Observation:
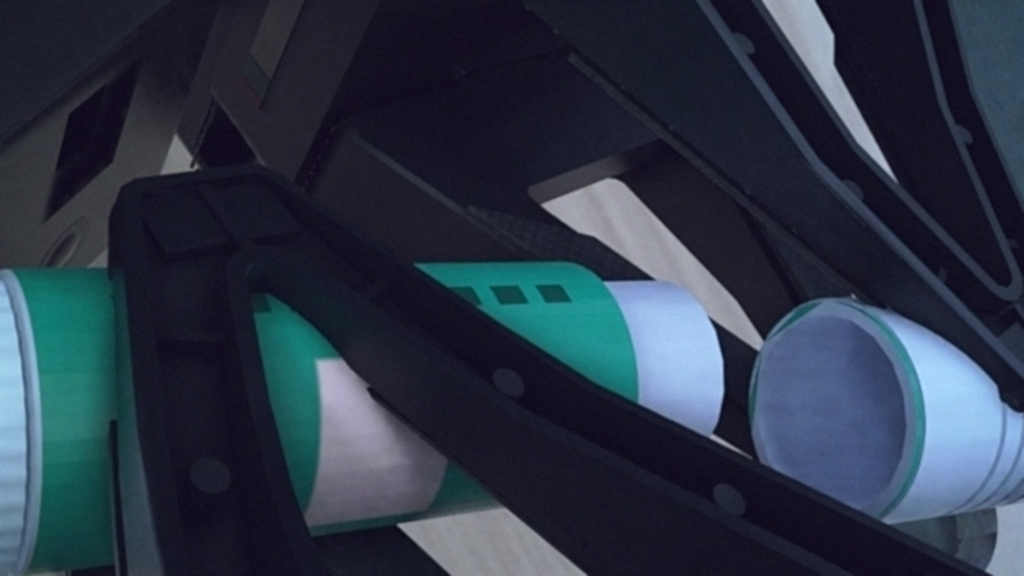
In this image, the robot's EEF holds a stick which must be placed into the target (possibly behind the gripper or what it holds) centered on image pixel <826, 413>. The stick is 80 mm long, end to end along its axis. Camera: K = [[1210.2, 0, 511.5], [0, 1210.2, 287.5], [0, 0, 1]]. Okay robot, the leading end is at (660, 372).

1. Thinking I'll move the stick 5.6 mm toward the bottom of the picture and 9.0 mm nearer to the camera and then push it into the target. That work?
Yes. It's already straight, so go ahead.

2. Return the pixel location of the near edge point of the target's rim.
(906, 409)

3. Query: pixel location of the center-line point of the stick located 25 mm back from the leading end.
(459, 387)

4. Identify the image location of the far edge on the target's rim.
(757, 416)

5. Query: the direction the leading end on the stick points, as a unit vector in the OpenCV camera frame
[0.84, -0.02, 0.54]

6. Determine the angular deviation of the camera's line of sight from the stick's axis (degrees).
51

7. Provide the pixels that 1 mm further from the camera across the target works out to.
6.9

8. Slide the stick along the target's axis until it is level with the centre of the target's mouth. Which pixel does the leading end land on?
(763, 366)
